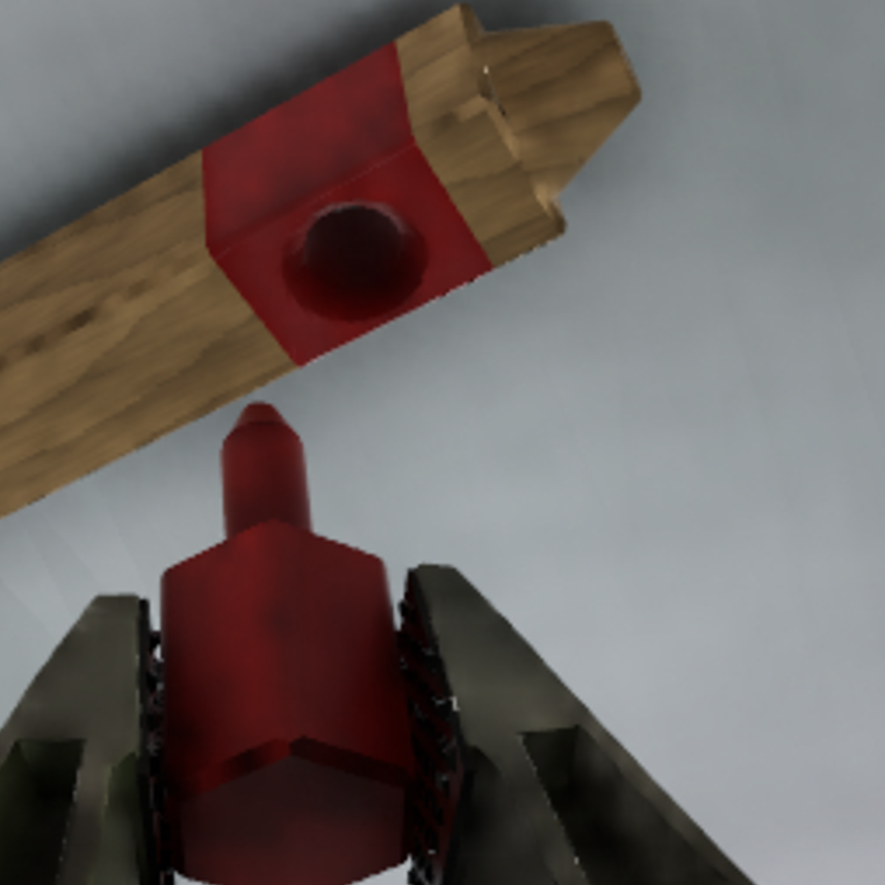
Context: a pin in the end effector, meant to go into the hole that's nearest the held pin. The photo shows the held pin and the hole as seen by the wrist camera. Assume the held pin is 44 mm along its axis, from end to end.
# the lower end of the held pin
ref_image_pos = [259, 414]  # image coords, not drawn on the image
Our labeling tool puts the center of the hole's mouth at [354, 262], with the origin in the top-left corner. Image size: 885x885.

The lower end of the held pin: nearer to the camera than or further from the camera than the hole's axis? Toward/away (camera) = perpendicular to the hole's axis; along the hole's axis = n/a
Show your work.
Leading end at [259, 414], hole at [354, 262]
Gap along the axis ≈ 11.9 mm
Pushed straight in, it lands at [253, 325]
Its miss has a component of 52.2 px further from the camera
Scale that way ≈ 9.31 px/mm
Offset = 52.2 / 9.31 = 5.6 mm
Answer: further

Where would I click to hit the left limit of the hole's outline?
[287, 269]

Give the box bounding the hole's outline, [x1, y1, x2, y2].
[287, 205, 420, 316]

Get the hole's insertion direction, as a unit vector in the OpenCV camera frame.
[-0.07, -0.76, 0.65]

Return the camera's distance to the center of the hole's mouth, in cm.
15.9 cm

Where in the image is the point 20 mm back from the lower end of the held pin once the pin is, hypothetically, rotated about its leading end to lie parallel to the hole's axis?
[271, 586]

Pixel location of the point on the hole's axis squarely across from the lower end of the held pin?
[365, 351]
